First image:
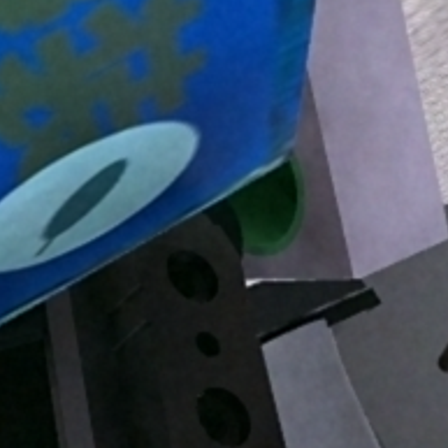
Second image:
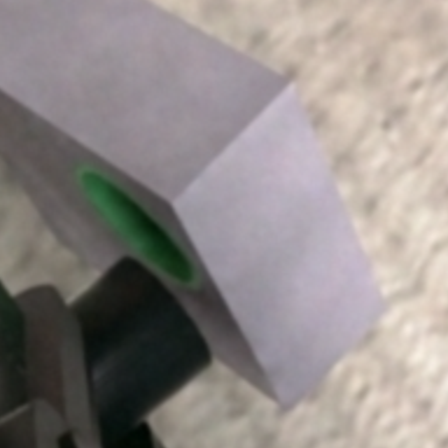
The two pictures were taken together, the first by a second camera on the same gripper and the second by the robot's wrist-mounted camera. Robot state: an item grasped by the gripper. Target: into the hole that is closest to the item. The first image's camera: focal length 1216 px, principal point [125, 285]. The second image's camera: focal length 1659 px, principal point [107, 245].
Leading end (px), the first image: [200, 236]
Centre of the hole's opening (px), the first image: [247, 181]
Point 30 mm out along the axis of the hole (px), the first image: [59, 247]
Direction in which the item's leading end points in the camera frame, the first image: [0.75, -0.20, 0.63]
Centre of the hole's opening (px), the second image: [136, 227]
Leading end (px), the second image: [169, 309]
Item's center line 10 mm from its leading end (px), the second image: [101, 364]
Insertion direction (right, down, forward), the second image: [0.69, -0.69, 0.19]
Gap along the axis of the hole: 3.7 mm
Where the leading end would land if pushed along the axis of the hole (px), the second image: [191, 286]
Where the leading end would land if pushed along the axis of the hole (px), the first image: [221, 229]
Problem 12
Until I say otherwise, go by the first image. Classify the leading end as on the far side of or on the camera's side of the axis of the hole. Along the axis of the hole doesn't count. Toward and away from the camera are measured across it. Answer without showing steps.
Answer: Far side
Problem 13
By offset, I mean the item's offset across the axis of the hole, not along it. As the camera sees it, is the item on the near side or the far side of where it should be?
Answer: the far side
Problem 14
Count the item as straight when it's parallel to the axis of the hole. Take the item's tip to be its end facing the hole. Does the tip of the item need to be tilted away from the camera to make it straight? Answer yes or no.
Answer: no
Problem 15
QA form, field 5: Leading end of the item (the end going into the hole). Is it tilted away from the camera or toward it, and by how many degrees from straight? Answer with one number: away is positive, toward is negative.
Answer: 5°
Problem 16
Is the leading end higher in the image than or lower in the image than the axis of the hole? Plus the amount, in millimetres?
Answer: 4.6 mm lower
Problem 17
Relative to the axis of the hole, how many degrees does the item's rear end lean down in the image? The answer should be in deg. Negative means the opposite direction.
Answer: -5
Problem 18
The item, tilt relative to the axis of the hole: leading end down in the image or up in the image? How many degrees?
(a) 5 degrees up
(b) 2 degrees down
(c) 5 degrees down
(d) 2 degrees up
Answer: c
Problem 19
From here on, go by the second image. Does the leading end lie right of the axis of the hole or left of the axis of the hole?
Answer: Right
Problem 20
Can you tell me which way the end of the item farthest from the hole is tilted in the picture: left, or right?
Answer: Left
